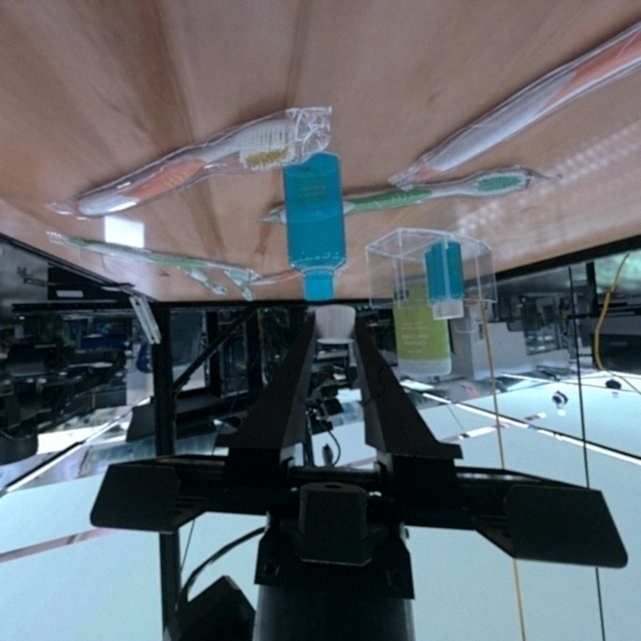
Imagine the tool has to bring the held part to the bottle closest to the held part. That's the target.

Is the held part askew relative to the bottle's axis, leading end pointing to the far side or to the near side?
Far side

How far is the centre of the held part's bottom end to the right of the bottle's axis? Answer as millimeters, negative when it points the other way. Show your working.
Leading end at (335, 310), bottle at (319, 298)
Gap along the axis ≈ 8.5 mm
Pushed straight on, it lands at (334, 296)
Its miss has a component of 14.5 px right
Scale that way ≈ 1.65 px/mm
Offset = 14.5 / 1.65 = 8.8 mm
Answer: 8.8

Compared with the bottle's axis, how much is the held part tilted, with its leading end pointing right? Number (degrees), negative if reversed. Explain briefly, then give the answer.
Leading end at (335, 310)
10 mm back along its center line: (335, 327)
If it were straight, that would be at (336, 327)
The difference has a component of 1.1 px left
At about 1.69 px/mm, that's 1.1 / 1.69 = 0.7 mm
Its back end leans asin(0.7 / 10) = 4° that way, so its leading end points right
Answer: 4

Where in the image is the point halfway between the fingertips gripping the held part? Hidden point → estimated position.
(335, 317)

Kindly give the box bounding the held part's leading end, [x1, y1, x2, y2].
[316, 305, 354, 315]

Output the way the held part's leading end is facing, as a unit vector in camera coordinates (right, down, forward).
[0.01, -0.98, 0.22]

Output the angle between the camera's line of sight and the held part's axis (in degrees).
75

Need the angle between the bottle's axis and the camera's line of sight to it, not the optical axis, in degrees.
81
